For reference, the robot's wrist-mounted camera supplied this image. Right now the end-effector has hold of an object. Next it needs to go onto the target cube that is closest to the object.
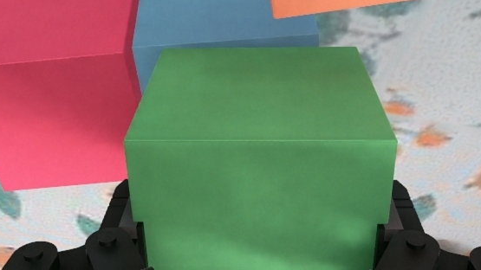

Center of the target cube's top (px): (230, 111)
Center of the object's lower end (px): (258, 131)
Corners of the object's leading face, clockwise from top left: (162, 47), (356, 45), (344, 205), (175, 203)
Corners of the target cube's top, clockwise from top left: (130, 47), (320, 32), (314, 164), (157, 174)
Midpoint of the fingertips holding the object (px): (259, 188)
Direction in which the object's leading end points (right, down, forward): [0.05, -0.45, 0.89]
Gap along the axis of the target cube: 13.3 mm
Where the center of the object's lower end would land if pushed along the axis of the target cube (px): (256, 108)
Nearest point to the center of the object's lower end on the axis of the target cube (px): (232, 133)

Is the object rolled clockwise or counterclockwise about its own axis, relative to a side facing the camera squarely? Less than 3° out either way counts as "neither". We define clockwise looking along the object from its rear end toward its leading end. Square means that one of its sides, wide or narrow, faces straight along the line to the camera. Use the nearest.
neither

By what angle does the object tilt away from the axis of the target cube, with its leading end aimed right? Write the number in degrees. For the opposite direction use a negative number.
+3

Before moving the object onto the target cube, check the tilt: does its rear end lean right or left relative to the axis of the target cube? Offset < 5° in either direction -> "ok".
ok

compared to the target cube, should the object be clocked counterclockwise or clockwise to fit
counterclockwise

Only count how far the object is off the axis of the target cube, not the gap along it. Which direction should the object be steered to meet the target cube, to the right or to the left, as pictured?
It should be steered to the left.

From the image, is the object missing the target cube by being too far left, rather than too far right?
No

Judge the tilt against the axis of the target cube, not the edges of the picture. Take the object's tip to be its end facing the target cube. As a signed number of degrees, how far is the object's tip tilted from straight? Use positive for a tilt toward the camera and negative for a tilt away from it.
-15°

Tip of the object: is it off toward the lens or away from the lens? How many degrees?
Away from the lens, 15°
